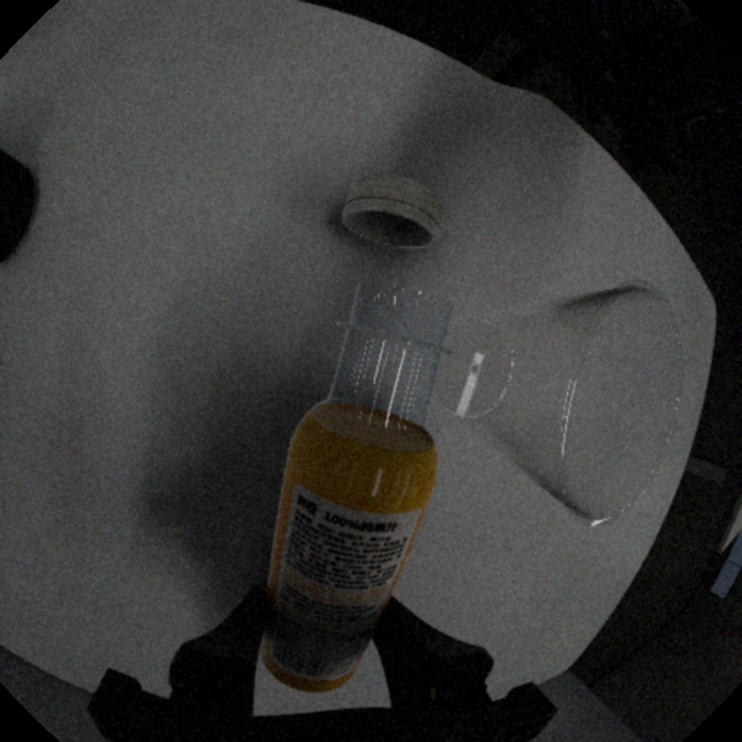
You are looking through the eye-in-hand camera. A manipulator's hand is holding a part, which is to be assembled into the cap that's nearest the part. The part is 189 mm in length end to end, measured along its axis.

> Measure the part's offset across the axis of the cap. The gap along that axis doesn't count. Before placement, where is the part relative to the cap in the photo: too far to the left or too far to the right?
It's too far to the right.
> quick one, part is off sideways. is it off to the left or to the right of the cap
to the right
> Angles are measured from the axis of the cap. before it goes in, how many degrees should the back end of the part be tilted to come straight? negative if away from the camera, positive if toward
+4.4°
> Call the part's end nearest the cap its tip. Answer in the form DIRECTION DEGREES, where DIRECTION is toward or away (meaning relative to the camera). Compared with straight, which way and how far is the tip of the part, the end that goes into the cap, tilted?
toward 4.4
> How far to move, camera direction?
17.1 mm away from the camera.
